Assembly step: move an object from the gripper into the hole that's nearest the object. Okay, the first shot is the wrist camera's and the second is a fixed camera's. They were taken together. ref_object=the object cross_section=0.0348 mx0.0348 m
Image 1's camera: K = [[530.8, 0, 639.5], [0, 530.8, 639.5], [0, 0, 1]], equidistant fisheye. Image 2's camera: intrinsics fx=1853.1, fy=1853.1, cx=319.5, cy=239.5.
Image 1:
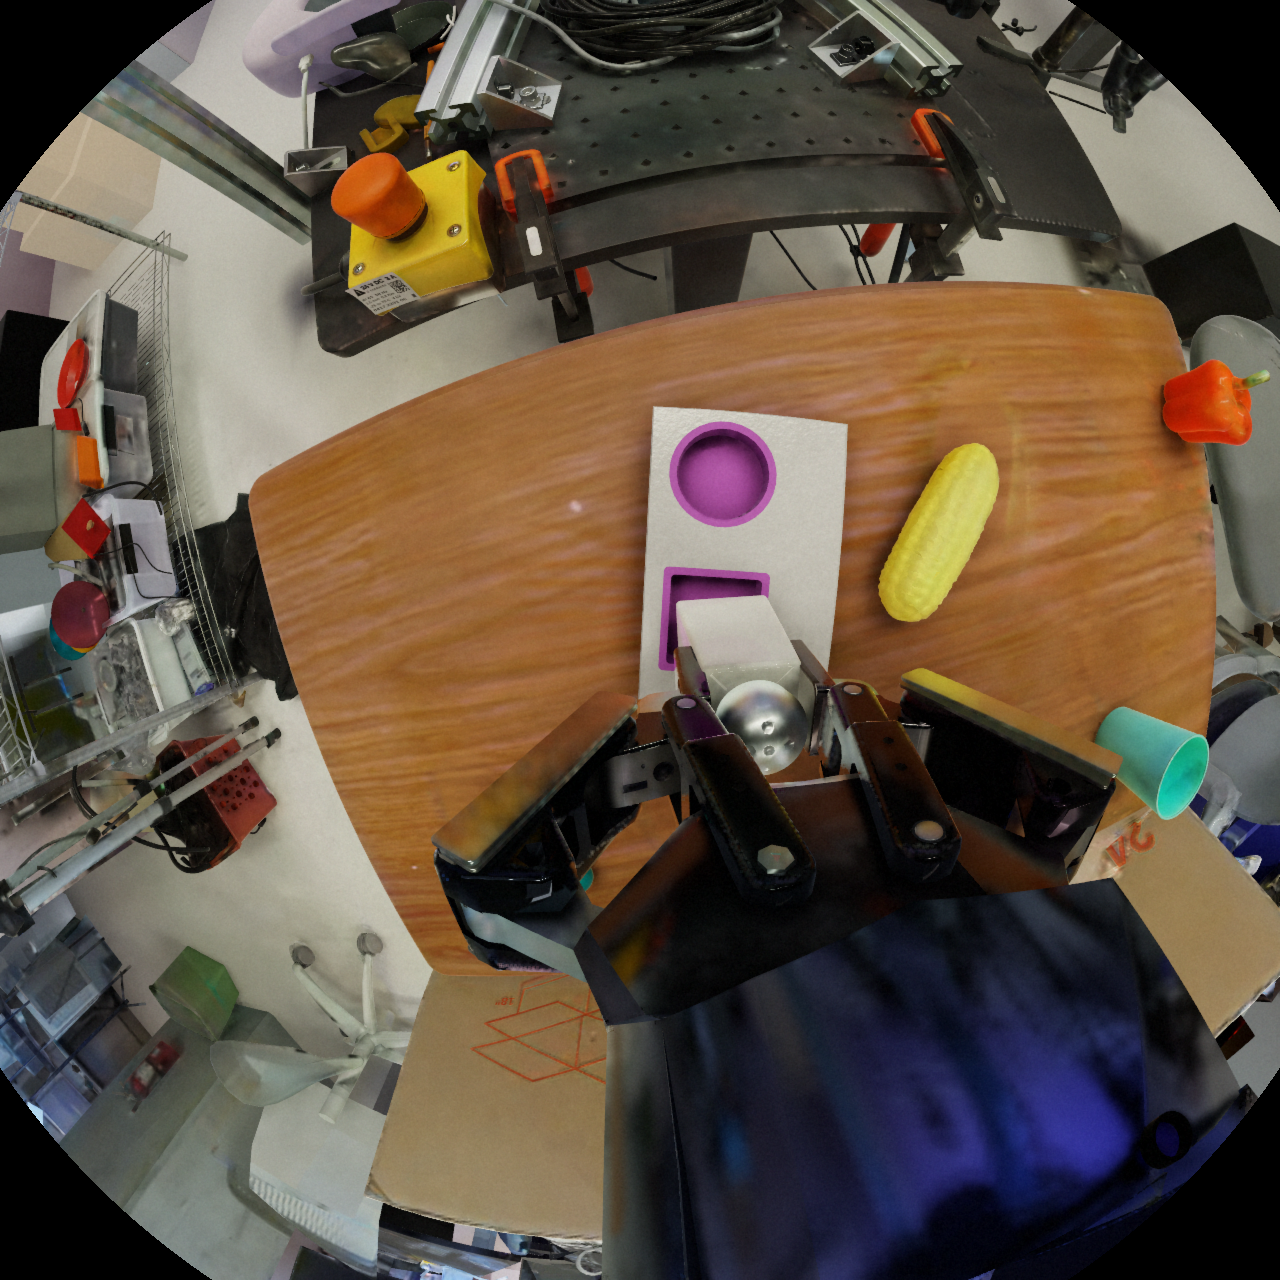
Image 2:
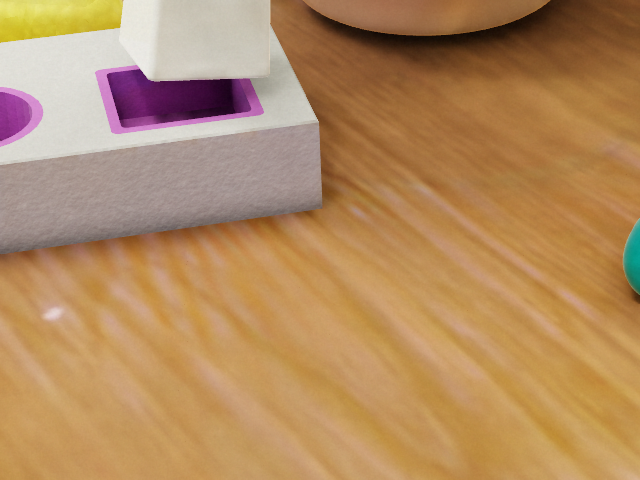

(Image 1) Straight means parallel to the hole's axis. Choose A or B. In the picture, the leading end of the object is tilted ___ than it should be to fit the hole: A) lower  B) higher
B
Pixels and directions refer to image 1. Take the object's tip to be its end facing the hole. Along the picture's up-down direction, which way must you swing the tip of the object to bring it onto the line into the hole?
Downward
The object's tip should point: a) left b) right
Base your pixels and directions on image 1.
b
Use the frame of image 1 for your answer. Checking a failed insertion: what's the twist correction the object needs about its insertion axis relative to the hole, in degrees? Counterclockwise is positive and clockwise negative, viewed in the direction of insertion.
-7°
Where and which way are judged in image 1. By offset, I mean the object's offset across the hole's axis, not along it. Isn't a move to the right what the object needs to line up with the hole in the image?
No
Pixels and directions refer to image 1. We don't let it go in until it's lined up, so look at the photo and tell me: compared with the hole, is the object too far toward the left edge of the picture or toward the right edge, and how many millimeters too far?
Toward the right edge, 3.1 mm
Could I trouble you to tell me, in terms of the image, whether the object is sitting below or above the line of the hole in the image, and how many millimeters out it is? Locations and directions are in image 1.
Below, 5.7 mm
